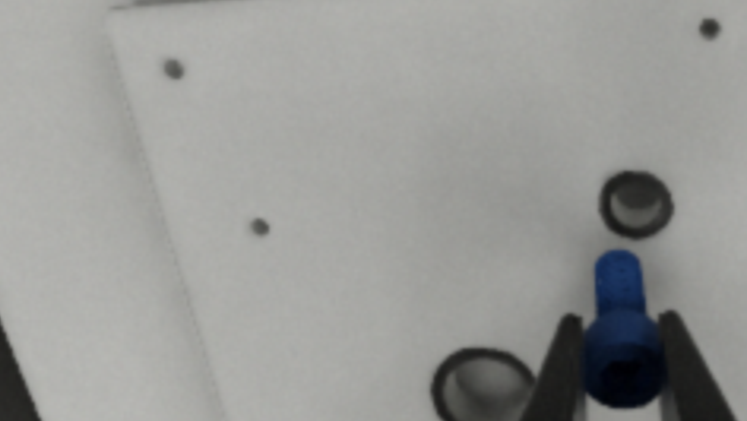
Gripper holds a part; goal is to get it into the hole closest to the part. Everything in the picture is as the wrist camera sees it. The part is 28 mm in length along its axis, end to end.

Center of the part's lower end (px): [617, 267]
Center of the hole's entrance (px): [635, 205]
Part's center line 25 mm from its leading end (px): [620, 359]
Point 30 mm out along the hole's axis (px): [624, 277]
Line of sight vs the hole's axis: 20°
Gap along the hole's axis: 5 mm
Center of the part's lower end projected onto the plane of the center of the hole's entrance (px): [619, 256]
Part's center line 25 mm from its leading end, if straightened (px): [606, 337]
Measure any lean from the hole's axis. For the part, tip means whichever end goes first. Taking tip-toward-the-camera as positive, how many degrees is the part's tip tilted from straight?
8 degrees
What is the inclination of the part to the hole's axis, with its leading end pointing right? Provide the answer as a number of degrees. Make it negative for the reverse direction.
-6
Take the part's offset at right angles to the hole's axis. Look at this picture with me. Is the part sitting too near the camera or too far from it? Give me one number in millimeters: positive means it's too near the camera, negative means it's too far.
-10 mm
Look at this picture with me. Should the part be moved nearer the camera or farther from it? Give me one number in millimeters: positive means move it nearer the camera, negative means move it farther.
+10 mm
